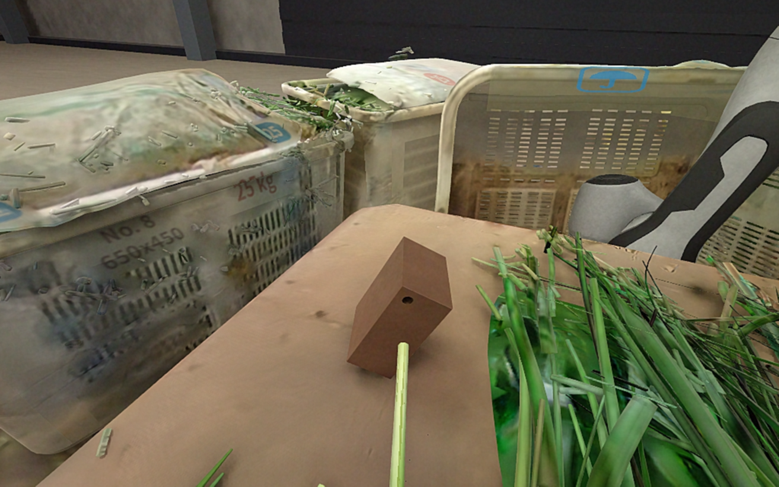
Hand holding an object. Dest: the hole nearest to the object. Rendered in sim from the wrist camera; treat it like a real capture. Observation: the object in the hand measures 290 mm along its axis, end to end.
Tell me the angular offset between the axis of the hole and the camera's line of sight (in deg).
41°

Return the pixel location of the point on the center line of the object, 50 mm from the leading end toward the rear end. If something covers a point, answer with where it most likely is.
(398, 451)

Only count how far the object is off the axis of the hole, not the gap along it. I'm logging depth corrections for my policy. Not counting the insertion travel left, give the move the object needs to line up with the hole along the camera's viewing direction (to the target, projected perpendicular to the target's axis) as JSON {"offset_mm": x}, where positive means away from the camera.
{"offset_mm": -7}

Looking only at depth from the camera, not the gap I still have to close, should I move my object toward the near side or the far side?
Toward the near side.

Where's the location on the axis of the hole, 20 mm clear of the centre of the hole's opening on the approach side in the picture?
(407, 329)

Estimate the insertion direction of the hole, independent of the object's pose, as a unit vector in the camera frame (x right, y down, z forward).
[0.05, -0.54, 0.84]

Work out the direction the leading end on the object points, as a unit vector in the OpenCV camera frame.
[0.07, -0.52, 0.85]

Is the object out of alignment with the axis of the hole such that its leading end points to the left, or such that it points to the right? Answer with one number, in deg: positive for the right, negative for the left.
+1

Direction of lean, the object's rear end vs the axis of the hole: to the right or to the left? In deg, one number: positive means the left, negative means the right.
+1

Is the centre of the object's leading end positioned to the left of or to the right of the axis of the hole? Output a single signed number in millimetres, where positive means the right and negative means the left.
-2

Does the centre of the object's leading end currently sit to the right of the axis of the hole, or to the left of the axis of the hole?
Left

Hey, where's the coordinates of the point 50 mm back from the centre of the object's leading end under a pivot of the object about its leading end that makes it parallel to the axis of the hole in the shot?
(401, 452)

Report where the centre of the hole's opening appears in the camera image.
(407, 300)

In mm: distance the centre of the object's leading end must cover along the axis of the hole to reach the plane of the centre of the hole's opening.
22 mm

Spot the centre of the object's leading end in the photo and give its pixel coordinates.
(403, 343)
